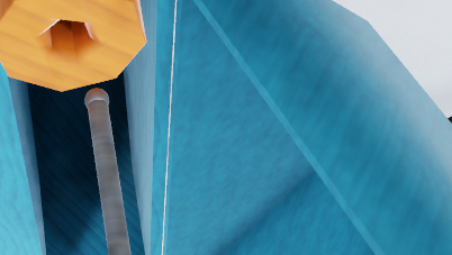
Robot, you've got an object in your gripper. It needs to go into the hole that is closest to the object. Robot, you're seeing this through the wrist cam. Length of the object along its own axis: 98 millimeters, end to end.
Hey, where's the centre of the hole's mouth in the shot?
(68, 42)
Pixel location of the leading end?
(95, 90)
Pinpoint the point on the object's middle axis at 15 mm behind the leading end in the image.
(108, 176)
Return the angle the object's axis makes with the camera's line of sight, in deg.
52.2
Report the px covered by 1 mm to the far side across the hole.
4.6
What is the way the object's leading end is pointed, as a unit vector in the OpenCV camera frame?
[-0.15, -0.88, 0.45]
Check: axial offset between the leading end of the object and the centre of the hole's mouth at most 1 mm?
No
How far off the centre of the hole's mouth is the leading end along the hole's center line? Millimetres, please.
7.6 mm
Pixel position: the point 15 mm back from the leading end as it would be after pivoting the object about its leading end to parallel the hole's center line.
(106, 176)
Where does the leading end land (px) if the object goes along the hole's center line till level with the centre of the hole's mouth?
(90, 50)
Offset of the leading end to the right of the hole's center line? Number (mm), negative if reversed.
3.0
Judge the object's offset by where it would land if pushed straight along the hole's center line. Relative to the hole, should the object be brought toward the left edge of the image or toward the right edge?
It should be brought toward the left edge.
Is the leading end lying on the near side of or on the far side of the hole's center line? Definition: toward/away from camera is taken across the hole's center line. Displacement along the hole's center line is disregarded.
Far side
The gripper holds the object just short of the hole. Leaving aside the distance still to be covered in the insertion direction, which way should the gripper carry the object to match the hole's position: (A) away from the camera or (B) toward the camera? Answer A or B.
B
